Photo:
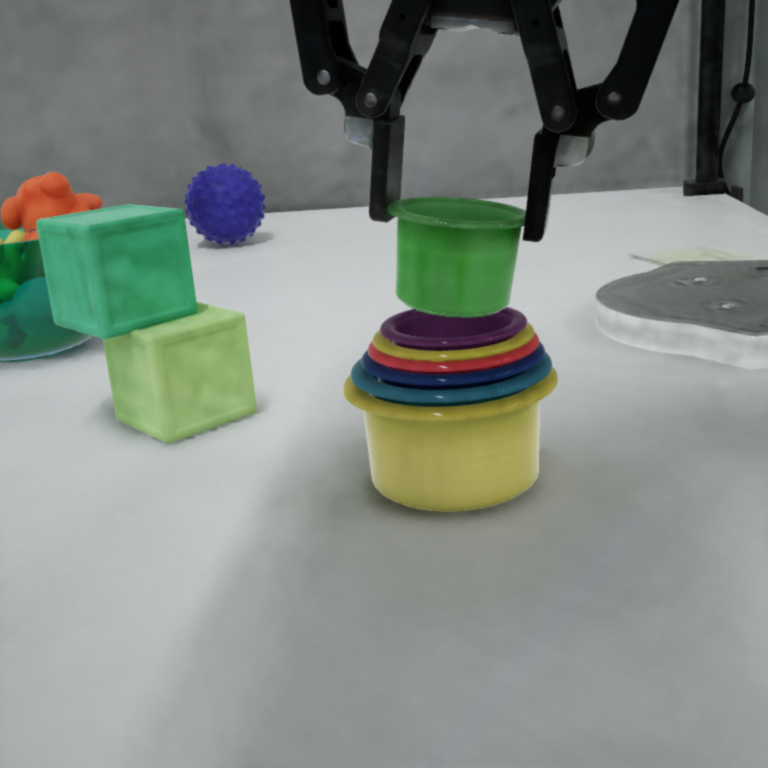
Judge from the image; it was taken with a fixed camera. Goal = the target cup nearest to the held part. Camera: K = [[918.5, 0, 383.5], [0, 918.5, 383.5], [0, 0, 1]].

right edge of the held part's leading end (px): (506, 306)

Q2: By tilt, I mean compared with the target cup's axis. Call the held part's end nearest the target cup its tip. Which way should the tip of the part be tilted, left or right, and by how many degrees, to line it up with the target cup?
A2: Right, 8.0 degrees
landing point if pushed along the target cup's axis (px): (453, 325)
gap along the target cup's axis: 9.3 mm
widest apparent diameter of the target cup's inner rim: 123 px
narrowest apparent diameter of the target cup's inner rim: 32 px

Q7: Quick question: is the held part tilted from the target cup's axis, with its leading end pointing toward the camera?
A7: no

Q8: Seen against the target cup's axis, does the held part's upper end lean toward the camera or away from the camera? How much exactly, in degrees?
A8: toward, 1.6°

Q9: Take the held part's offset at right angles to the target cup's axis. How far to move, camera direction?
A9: 8.9 mm away from the camera.

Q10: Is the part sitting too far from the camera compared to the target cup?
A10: No
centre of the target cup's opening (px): (452, 319)
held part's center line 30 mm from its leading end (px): (458, 226)
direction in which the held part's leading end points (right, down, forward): [-0.06, 0.93, 0.36]
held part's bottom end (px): (452, 302)
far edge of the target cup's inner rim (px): (451, 304)
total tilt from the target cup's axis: 8.1°
